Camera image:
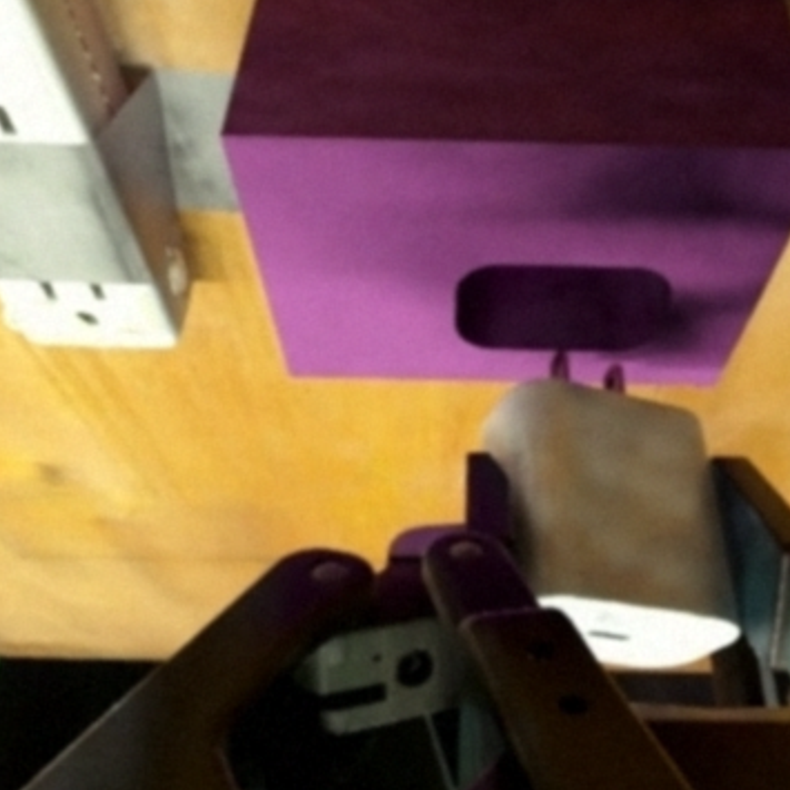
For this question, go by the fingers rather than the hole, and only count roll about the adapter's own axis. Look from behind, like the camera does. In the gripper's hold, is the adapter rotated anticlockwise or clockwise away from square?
It's rotated clockwise by 19.9 degrees.

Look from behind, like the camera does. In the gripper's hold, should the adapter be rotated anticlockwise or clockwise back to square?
It should be rotated anticlockwise by 19.9 degrees.

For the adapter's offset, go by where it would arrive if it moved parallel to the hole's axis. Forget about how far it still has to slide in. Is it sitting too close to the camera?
No

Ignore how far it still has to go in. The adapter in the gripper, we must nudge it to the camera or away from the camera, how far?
To the camera, 2.0 mm.

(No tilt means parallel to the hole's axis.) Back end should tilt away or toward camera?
away

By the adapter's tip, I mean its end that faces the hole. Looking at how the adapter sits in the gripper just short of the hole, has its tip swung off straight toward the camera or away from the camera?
Its tip has swung 2.3° away from the camera.

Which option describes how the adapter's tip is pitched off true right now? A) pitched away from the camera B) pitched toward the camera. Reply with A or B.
A

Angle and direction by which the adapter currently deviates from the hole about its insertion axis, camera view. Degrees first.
19.9° clockwise

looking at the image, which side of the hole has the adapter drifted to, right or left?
right

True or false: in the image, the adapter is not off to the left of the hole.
True
